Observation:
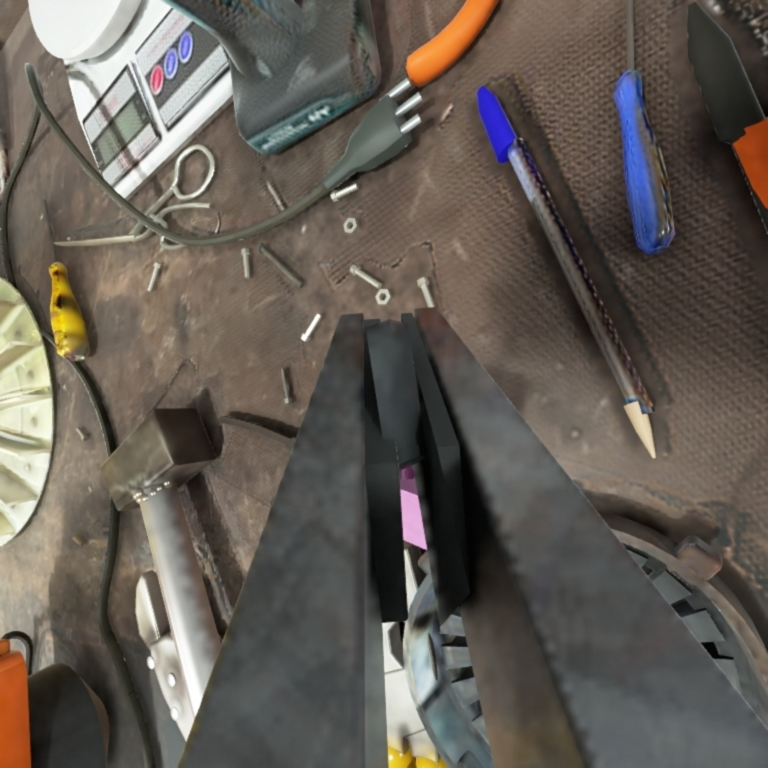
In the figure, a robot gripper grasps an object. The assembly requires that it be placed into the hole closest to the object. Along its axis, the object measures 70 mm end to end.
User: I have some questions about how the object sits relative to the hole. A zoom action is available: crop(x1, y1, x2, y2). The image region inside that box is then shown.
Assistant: crop(280, 360, 470, 550)
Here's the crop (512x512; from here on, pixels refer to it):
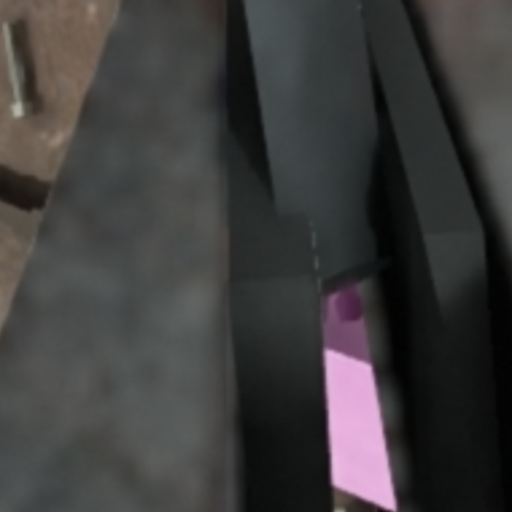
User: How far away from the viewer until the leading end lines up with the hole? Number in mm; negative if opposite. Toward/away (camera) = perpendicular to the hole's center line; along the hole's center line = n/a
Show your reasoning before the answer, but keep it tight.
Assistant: Leading end at [322, 316], hole at [354, 300]
Gap along the axis ≈ 1.0 mm
Pushed straight in, it lands at [323, 323]
Its miss has a component of 20.7 px toward the viewer
Scale that way ≈ 7.62 px/mm
Offset = 20.7 / 7.62 = 2.7 mm
Final answer: 2.7
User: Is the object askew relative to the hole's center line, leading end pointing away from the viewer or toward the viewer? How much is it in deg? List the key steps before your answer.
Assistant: If it were straight, the object would be seen about 41° from end-on
It's seen about 15° from end-on
Its rear end leans 41 - 15 = 26° toward the viewer, so its leading end points away from the viewer
Final answer: away, 26 degrees
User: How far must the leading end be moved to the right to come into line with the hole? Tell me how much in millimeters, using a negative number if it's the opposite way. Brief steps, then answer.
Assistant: Leading end at [322, 316], hole at [354, 300]
Gap along the axis ≈ 1.0 mm
Pushed straight in, it lands at [323, 323]
Its miss has a component of 32.3 px to the left
Scale that way ≈ 9.8 px/mm
Offset = 32.3 / 9.8 = 3.3 mm
Final answer: 3.3
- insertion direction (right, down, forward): [0.08, 0.81, 0.59]
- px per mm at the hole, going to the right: 9.7
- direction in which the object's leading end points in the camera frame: [0.06, 0.48, 0.88]
